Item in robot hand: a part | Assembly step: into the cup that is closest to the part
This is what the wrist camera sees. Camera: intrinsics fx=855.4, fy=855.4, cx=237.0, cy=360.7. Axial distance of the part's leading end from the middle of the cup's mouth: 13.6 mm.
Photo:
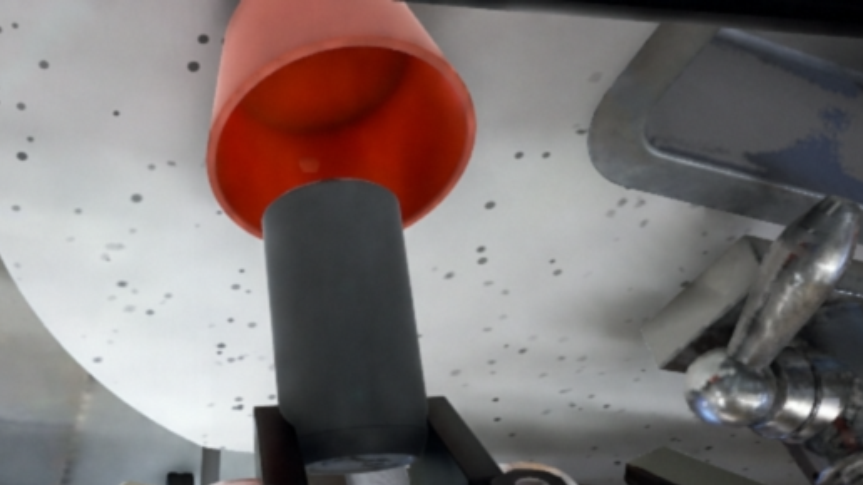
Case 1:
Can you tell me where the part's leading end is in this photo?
(329, 206)

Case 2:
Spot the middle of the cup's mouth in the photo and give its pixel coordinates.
(341, 158)

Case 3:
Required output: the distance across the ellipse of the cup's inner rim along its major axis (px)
257 px

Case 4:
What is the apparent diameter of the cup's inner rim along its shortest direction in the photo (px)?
192 px

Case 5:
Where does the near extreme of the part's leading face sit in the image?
(319, 175)

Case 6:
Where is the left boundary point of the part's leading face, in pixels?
(263, 216)

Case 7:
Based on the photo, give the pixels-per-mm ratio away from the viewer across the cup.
3.6

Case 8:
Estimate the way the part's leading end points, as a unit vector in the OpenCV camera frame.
[-0.07, -0.96, 0.28]

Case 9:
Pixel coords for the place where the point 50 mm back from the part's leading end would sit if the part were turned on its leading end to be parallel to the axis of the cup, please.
(372, 411)

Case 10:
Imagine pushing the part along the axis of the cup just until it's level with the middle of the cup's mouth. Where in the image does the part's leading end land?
(319, 161)

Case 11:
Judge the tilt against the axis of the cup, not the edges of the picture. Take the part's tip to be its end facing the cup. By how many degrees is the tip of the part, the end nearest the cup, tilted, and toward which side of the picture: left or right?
5° to the right

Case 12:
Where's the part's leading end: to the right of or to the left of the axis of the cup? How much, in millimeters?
left, 5 mm

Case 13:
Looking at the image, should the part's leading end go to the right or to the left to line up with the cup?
right

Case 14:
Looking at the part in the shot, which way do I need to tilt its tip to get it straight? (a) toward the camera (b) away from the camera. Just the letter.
b

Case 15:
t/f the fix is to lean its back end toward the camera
true

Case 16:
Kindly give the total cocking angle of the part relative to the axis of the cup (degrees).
20°
